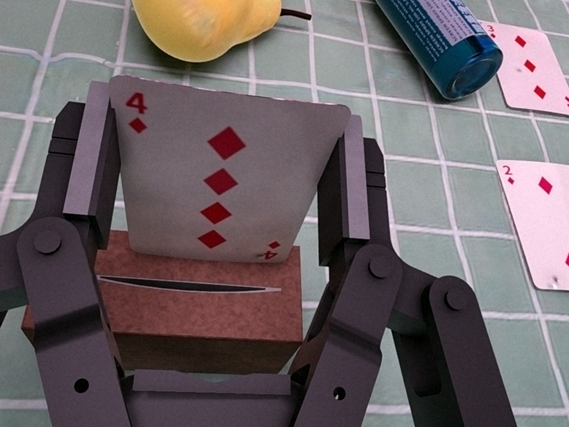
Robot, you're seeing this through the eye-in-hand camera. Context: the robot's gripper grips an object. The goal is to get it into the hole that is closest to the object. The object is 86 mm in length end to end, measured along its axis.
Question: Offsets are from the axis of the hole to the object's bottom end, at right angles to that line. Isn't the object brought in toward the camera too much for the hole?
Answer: No

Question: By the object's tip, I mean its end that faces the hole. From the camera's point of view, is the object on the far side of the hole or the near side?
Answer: The far side

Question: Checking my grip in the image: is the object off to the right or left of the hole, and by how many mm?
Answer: Right, 7.2 mm

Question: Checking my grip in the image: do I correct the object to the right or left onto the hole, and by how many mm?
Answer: Left, 7.2 mm
